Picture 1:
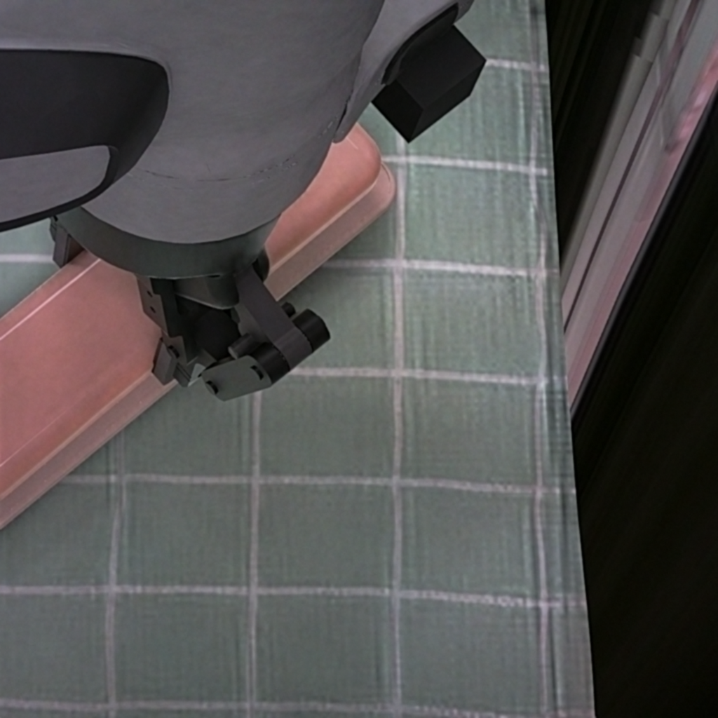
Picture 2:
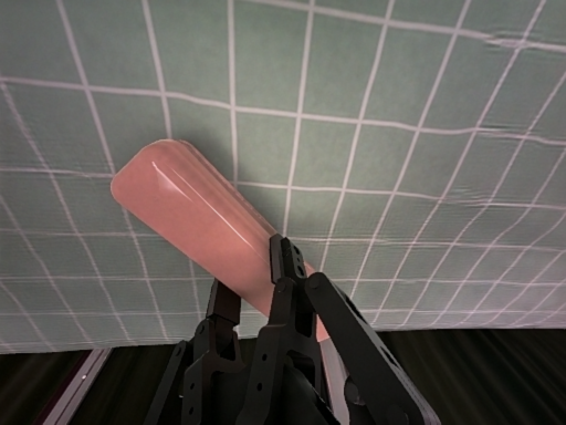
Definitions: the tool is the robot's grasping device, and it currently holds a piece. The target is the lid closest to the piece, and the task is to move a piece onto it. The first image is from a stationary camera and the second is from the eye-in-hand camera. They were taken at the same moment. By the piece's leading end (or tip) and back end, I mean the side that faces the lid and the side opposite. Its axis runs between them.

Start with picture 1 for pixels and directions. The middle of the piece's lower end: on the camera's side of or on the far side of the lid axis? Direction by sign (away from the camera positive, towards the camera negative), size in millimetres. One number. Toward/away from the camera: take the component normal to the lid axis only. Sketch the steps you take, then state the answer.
Picture 1: leading end at [133, 305], lid at [150, 319]
Picture 2: leading end at [255, 257], lid at [255, 251]
Let g be the gap along the axis, d the offset away from picture 1's camera, and s the offset to the right in picture 1
s ≈ -5.3 mm
In picture 1 it looks 5.3 mm out along the axis: 0.3 g + 0.95 d + 0.01 s = 5.3
In picture 2 it looks 4.5 mm out along the axis: 0.66 g - 0.12 d + 0.74 s = 4.5
Solving: g = 13.0 mm, d = 1.5 mm
Final answer: 1.5

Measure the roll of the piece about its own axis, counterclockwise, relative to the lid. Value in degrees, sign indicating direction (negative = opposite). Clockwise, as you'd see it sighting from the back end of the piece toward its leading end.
0

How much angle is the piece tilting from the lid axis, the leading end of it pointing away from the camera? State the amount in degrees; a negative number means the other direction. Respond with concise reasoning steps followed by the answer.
If it were straight, the piece would be seen about 18° from end-on
It's seen about 14° from end-on
Its back end leans 18 - 14 = 4° towards the camera, so its leading end points away from the camera
Final answer: 4
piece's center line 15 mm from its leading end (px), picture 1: [131, 294]
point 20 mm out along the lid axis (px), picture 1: [149, 301]
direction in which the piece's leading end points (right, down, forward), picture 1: [-0.04, 0.22, 0.97]
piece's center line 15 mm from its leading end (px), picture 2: [253, 272]
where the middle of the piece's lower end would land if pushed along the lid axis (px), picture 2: [256, 246]
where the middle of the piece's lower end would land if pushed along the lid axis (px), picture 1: [135, 316]
